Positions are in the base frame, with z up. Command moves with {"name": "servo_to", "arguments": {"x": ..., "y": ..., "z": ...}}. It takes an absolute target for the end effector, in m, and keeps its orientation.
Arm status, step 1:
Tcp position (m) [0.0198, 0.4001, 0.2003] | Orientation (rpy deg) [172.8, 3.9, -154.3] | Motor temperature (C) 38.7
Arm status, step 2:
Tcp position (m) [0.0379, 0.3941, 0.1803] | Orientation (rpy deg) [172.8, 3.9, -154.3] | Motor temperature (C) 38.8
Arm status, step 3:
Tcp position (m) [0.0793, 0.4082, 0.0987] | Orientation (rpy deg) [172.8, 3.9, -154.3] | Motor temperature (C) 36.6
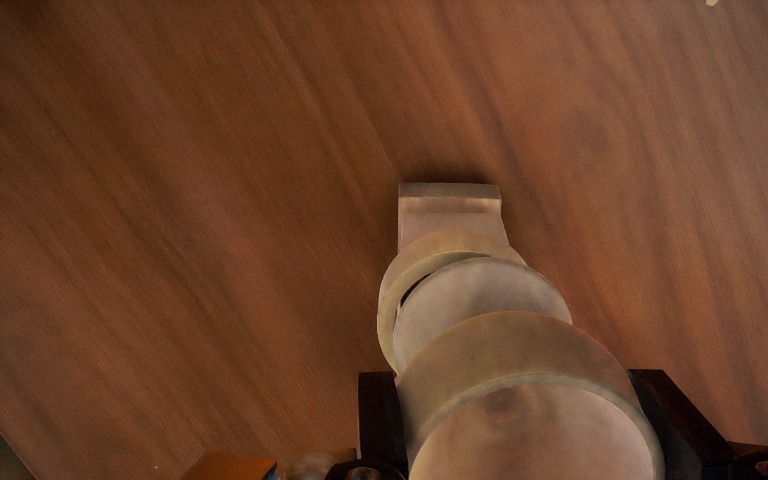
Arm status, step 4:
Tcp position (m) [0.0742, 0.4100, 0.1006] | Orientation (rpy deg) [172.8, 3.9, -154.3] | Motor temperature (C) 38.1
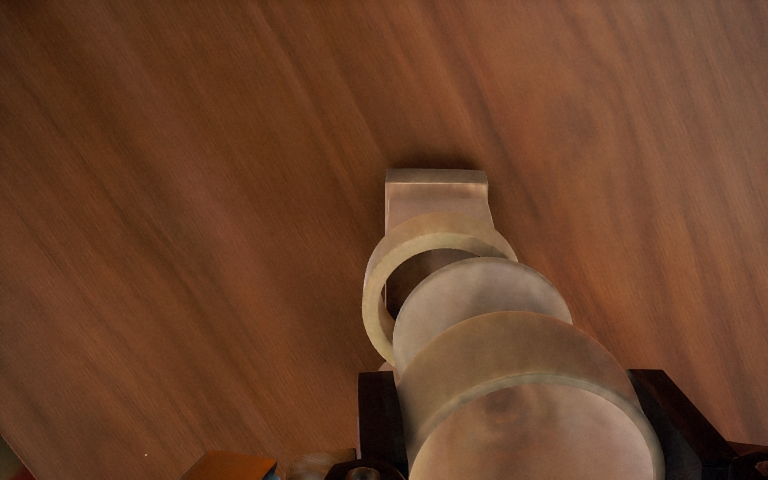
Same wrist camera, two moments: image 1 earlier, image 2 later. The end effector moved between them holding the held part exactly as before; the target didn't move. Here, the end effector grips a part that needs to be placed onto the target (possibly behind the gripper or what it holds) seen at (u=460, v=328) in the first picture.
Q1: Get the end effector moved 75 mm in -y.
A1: {"name": "servo_to", "arguments": {"x": 0.0742, "y": 0.3350, "z": 0.1006}}
